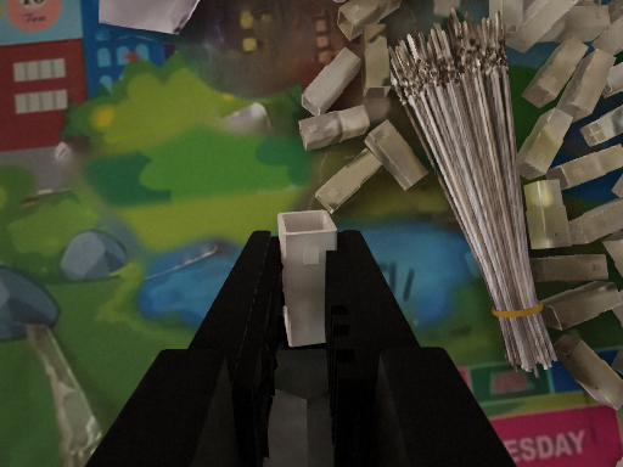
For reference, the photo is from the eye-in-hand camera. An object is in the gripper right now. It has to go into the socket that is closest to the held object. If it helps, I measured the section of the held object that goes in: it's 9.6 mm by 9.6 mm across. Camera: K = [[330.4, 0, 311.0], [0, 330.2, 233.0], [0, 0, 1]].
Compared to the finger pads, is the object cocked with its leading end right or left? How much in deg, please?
Left, 0.1°
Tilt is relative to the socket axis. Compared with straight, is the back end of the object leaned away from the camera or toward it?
Toward the camera
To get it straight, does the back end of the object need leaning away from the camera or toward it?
Away from the camera
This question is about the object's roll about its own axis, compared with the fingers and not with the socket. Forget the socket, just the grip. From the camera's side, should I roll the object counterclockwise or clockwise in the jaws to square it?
clockwise
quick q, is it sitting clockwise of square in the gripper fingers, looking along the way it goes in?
no
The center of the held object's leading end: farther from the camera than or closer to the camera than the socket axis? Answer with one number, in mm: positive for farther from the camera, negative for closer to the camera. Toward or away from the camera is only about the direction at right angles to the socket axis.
-2.2
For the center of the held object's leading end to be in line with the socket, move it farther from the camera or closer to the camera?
Farther
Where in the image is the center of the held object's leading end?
(306, 329)
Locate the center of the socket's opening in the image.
(305, 335)
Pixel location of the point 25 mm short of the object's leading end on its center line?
(306, 226)
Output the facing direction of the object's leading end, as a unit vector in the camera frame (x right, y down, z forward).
[0.00, 0.89, 0.45]
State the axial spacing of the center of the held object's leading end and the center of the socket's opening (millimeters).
2.5 mm
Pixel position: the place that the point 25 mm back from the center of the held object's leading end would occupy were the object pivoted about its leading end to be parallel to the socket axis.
(305, 215)
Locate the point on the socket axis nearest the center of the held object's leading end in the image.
(305, 325)
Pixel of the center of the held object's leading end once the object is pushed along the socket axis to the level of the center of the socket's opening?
(306, 340)
